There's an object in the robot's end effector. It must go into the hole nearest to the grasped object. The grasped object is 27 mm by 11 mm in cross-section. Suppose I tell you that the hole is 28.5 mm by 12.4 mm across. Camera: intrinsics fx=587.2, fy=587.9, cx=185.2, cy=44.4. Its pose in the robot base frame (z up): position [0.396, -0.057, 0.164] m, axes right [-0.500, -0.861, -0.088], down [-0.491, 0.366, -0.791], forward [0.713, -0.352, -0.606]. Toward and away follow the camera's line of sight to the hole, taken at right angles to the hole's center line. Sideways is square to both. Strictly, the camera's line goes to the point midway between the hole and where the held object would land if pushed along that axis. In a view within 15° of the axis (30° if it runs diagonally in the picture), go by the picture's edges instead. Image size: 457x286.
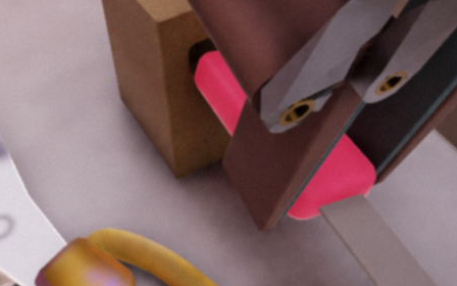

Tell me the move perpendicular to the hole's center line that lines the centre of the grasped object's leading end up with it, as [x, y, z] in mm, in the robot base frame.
[0.0, -1.3, 3.6]
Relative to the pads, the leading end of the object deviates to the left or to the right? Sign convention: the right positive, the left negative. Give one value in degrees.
1
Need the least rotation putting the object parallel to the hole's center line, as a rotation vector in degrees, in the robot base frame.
[0, 6, 3]
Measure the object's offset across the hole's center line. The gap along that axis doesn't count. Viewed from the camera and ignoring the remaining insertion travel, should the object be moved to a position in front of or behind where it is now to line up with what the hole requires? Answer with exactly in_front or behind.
in_front
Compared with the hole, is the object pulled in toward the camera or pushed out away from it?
Pushed out
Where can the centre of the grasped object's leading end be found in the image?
(227, 59)
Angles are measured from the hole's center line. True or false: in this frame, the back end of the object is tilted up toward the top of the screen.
False
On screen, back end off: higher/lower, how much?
Lower, 5°
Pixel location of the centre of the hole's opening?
(228, 46)
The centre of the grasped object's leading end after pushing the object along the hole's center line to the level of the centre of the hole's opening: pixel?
(225, 56)
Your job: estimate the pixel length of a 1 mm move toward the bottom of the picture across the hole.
3.2
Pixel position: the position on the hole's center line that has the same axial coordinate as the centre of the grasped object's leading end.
(230, 48)
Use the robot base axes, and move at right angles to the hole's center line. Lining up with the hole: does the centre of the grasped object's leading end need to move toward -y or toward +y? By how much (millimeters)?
-y, 1.3 mm
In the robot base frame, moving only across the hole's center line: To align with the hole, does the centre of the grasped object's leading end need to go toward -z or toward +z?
+z
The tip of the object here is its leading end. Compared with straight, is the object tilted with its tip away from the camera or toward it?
It's tilted with its tip toward the camera.
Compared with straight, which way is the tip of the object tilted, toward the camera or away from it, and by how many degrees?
Toward the camera, 4°
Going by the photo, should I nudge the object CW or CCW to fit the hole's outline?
Nudge it 15° CCW.
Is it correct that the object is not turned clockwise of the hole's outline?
No
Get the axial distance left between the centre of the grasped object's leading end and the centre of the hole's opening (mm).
1.4 mm
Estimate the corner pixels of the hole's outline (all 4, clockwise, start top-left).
(187, 46), (265, 15), (265, 46), (190, 77)
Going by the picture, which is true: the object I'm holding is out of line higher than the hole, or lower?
lower
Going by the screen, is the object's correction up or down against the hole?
The correction is up on the screen.
